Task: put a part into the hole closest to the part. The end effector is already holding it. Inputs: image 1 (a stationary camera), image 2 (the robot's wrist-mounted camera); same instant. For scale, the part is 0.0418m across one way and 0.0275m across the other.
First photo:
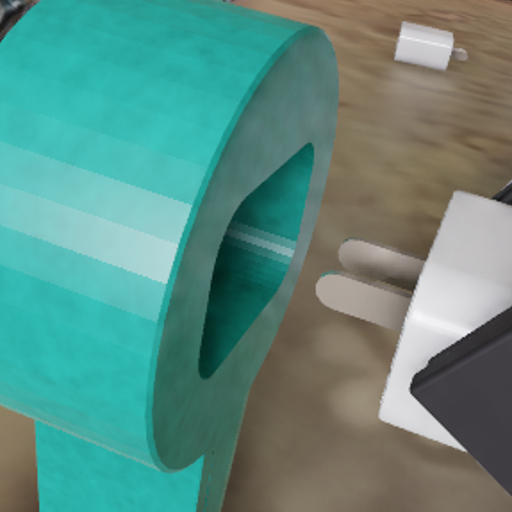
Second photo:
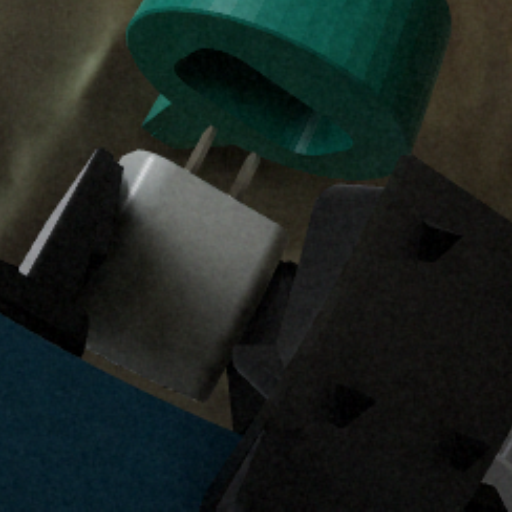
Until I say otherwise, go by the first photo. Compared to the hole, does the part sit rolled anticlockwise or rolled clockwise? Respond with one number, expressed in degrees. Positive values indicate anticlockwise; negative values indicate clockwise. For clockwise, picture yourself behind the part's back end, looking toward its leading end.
2

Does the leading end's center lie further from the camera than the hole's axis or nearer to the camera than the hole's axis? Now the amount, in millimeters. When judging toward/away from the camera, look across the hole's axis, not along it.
5.2 mm nearer

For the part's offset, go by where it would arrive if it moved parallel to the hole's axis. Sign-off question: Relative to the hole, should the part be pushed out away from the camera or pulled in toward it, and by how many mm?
Out away from the camera, 5.2 mm
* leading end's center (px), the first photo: (328, 265)
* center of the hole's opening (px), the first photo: (262, 252)
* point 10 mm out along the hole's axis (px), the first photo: (315, 270)
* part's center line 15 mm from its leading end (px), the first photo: (415, 294)
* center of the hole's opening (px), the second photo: (261, 106)
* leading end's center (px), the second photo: (234, 140)
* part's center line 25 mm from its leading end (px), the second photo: (187, 231)
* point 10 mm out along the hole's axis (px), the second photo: (244, 140)
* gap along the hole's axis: 12.7 mm
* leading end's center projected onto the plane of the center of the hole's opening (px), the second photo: (256, 96)
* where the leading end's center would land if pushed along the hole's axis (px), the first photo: (258, 241)

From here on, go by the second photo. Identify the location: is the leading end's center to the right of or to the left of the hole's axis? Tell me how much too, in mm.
2.2 mm left

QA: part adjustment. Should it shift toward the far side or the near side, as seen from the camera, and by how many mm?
Far side, 5.0 mm

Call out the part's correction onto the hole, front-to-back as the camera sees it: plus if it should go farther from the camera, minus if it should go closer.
+5.0 mm
